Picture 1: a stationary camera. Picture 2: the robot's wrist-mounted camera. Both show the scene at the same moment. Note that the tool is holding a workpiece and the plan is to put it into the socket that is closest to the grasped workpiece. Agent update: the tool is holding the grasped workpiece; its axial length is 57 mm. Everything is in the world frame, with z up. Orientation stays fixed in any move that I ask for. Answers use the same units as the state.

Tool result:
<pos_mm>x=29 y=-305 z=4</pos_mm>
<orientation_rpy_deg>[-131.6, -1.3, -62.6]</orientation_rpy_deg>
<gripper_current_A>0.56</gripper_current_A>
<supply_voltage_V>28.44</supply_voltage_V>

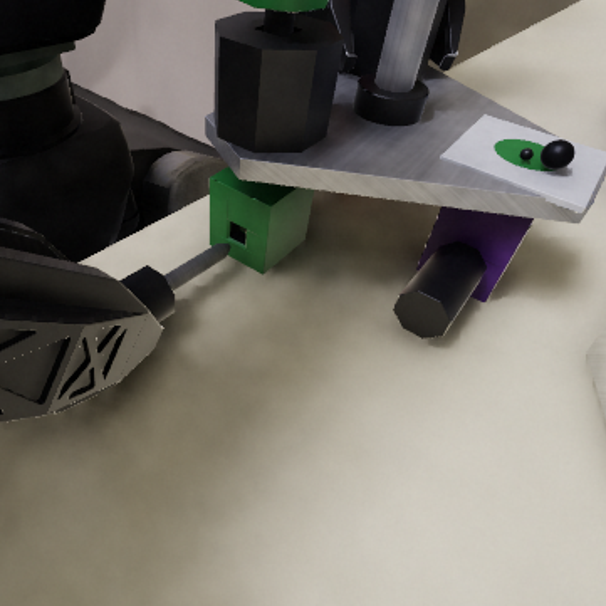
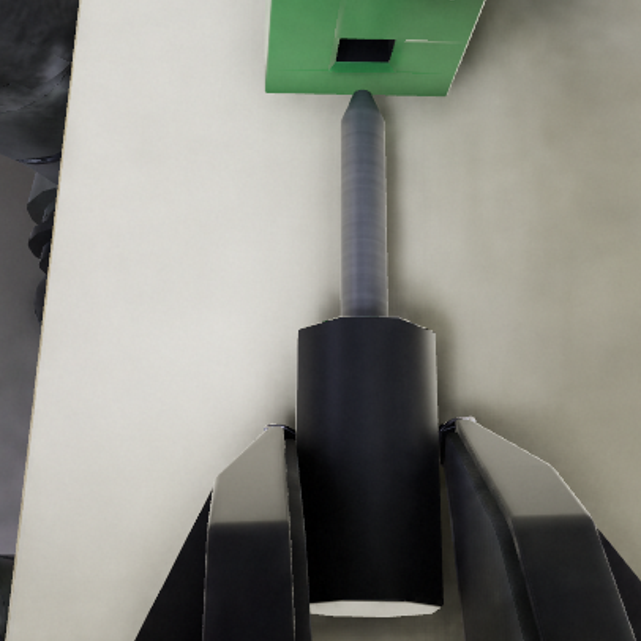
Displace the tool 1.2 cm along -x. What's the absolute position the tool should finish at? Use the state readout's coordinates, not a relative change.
x=17 y=-305 z=4
